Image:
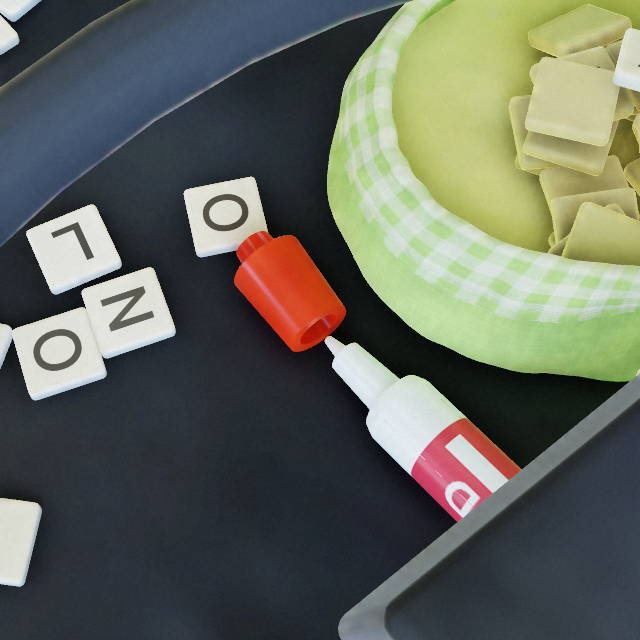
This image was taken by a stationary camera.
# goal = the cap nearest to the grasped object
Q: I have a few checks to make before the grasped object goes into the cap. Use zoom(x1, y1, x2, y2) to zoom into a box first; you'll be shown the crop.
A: zoom(270, 300, 420, 450)
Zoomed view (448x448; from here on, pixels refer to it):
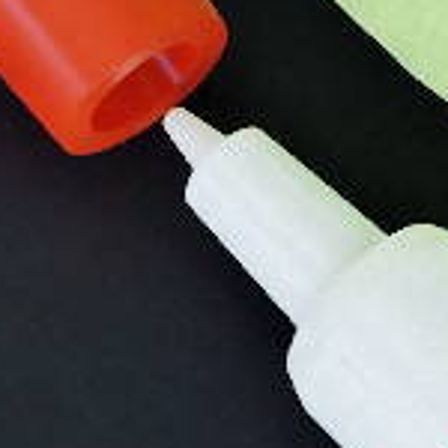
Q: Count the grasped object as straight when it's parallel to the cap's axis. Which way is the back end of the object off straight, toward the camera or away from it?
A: Toward the camera, by 4.2°.
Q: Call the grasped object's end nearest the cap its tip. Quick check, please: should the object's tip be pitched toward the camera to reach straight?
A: Yes
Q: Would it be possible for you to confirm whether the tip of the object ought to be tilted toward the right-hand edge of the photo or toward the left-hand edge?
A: It ought to be tilted toward the right-hand edge.
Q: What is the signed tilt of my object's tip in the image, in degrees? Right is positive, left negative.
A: -7.3°
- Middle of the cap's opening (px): (146, 88)
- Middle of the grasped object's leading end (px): (170, 115)
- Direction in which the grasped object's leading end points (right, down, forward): [-0.66, -0.63, 0.41]
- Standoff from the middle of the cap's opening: 2.8 mm
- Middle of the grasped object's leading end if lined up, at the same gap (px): (166, 114)
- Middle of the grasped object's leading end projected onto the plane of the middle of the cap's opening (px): (150, 88)
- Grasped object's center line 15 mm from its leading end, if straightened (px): (283, 259)
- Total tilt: 8.4°
